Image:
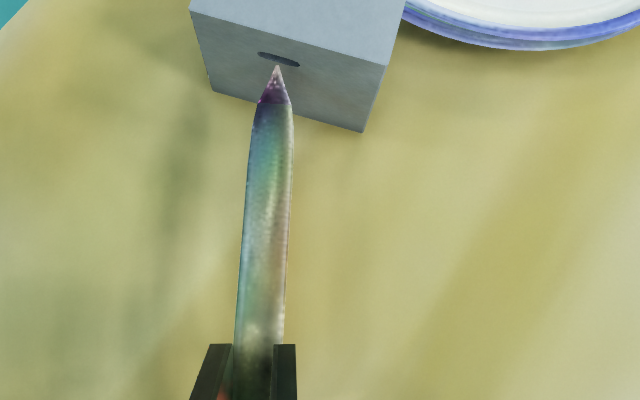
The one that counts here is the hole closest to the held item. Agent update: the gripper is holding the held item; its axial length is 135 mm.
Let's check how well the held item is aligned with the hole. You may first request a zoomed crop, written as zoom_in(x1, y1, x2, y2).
zoom_in(160, 30, 350, 220)
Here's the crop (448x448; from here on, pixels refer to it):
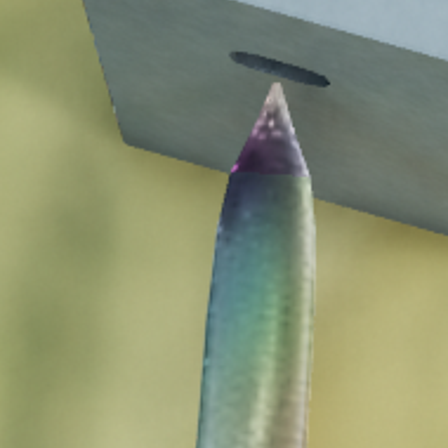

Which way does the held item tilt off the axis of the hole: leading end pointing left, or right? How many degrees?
left, 13°

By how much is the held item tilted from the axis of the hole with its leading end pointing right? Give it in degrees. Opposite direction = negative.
-13
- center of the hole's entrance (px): (279, 69)
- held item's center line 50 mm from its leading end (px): (252, 408)
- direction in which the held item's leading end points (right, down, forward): [0.05, -0.97, 0.24]
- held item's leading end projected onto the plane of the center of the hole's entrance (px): (280, 72)
